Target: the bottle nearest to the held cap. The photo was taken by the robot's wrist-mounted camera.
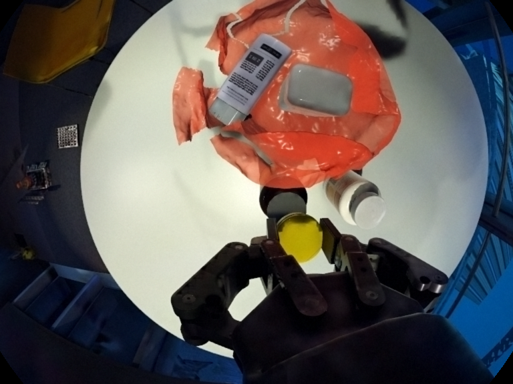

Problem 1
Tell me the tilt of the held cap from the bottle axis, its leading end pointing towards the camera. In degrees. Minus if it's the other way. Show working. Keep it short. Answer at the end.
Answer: If it were straight, the held cap would be seen about 33° from end-on
It's seen about 16° from end-on
Its tail end leans 33 - 16 = 17° closer to the camera, so its leading end points farther from the camera
So: -17
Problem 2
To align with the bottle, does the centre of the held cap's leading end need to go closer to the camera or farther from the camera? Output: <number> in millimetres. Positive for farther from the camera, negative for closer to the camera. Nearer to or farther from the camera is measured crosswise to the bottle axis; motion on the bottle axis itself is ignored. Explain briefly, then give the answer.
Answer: Leading end at [296, 235], bottle at [286, 211]
Gap along the axis ≈ 19.3 mm
Pushed straight on, it lands at [293, 225]
Its miss has a component of 15.0 px farther from the camera
Scale that way ≈ 0.97 px/mm
Offset = 15.0 / 0.97 = 15.5 mm
So: -15.5
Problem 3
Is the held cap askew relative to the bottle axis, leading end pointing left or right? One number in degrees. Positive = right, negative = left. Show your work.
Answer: Leading end at [296, 235]
10 mm back along its center line: [298, 238]
If it were straight, that would be at [298, 242]
The difference has a component of 1.4 px right
At about 1.26 px/mm, that's 1.4 / 1.26 = 1.1 mm
Its tail end leans asin(1.1 / 10) = 6° that way, so its leading end points left
So: -6
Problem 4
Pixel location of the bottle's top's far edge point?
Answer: [291, 227]
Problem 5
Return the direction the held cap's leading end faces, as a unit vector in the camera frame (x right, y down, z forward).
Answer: [0.00, 0.00, 1.00]
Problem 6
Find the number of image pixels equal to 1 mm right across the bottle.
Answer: 1.1
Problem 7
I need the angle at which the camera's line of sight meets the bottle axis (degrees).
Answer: 26
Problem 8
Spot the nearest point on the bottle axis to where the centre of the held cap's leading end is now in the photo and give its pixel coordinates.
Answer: [289, 221]
